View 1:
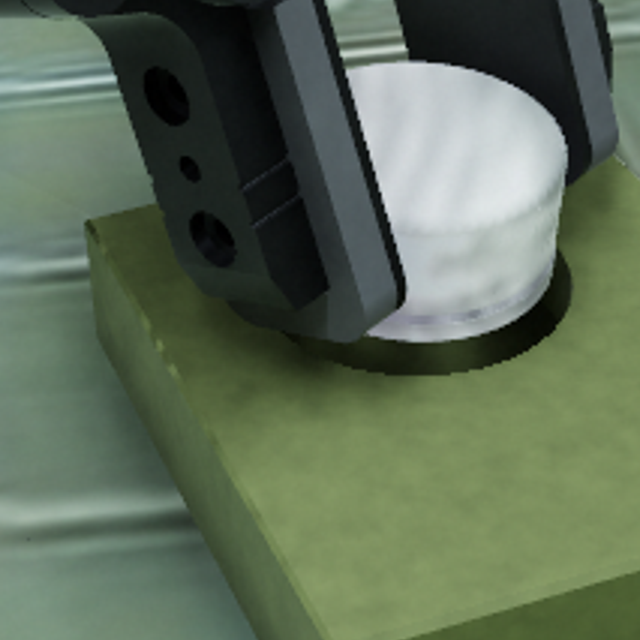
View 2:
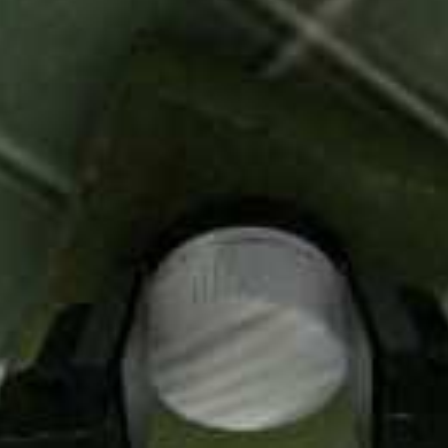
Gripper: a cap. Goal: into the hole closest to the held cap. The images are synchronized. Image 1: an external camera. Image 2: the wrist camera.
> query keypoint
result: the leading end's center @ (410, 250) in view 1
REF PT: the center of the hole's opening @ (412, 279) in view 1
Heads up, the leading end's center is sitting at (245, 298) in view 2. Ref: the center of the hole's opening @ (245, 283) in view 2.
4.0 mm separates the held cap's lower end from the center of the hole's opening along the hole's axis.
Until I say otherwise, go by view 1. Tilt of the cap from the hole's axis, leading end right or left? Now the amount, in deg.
left, 4 deg

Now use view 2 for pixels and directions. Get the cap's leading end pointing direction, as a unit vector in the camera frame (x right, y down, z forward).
[-0.03, -0.58, 0.81]

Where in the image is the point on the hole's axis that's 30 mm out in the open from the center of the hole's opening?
(253, 413)

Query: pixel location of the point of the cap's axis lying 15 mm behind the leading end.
(248, 367)

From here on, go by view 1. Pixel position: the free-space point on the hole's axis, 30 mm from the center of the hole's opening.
(412, 49)

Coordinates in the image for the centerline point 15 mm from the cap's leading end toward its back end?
(418, 143)

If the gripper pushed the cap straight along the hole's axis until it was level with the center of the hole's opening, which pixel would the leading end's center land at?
(410, 279)

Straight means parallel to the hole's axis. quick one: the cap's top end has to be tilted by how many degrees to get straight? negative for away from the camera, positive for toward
-4°

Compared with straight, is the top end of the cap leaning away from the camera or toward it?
Toward

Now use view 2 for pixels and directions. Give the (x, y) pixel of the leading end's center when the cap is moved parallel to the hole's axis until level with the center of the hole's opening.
(244, 282)

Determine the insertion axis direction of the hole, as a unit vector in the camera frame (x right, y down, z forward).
[-0.03, -0.51, 0.86]
